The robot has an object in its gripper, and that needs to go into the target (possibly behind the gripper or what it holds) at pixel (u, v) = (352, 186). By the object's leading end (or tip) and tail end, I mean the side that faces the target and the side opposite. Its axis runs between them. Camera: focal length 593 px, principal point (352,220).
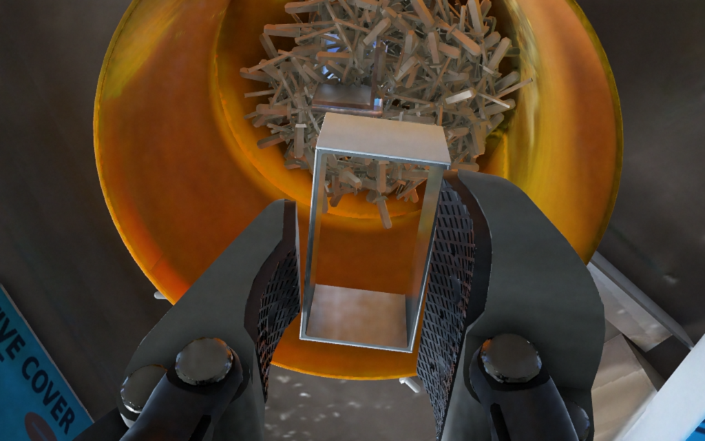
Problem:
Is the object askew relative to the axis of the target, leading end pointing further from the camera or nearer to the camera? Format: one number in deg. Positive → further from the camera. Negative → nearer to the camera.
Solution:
1
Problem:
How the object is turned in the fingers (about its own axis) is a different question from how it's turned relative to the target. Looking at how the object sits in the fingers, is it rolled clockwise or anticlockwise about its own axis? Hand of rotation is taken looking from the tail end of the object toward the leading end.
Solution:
Clockwise
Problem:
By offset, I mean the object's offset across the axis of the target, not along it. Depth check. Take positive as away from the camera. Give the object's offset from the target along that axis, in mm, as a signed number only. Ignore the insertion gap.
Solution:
+5.6
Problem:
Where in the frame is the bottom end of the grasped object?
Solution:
(371,213)
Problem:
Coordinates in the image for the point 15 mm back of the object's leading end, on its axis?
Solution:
(369,246)
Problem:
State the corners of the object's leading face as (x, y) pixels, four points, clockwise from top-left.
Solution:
(326,111), (442,126), (409,299), (310,287)
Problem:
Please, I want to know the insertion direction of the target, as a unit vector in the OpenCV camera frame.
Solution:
[0.06, -0.48, 0.87]
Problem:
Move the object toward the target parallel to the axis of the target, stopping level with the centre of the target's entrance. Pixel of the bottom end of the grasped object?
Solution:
(371,210)
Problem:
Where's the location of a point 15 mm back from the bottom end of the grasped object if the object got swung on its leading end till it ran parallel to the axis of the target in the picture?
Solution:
(368,247)
